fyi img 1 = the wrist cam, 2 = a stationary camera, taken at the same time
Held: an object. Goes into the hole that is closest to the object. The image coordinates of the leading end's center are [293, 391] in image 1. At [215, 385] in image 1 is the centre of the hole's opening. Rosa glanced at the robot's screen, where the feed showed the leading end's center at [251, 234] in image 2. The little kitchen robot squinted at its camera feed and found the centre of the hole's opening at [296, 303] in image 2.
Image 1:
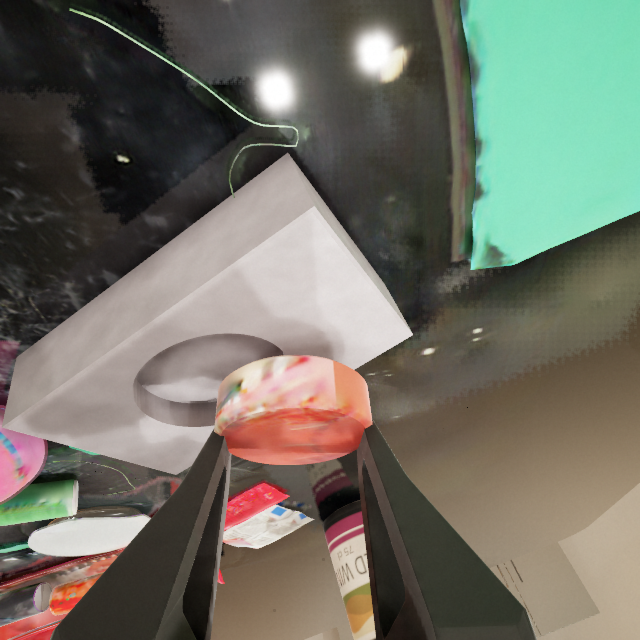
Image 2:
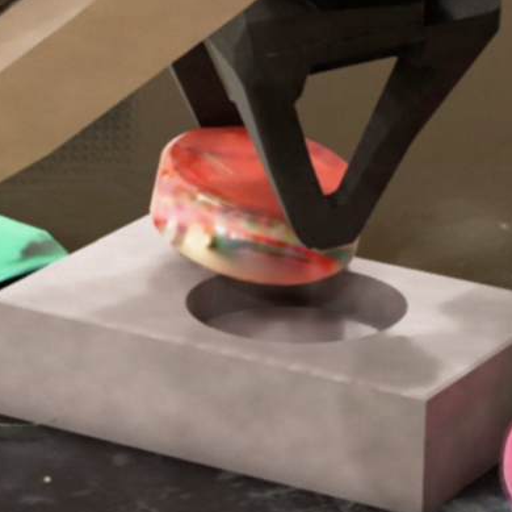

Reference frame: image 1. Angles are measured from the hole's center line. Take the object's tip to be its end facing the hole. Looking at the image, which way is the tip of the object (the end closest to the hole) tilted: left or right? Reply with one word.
right
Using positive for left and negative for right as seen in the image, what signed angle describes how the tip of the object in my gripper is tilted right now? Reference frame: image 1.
-13°
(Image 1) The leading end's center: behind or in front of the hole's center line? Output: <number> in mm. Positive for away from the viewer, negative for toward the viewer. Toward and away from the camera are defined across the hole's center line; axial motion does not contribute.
+1.8
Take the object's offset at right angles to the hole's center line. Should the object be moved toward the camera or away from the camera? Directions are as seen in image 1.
toward the camera
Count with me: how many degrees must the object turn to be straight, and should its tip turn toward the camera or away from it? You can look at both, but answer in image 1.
5 degrees, away from the camera.
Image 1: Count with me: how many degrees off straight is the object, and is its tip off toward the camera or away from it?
5 degrees, toward the camera.
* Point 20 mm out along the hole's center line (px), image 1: [223, 435]
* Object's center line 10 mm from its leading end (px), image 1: [294, 417]
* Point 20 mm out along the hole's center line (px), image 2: [298, 225]
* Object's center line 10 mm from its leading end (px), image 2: [259, 199]
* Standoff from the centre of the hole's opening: 9.3 mm
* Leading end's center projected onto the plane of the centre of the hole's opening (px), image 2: [251, 269]
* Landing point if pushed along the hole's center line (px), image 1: [287, 370]
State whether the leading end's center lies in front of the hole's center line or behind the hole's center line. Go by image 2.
Behind
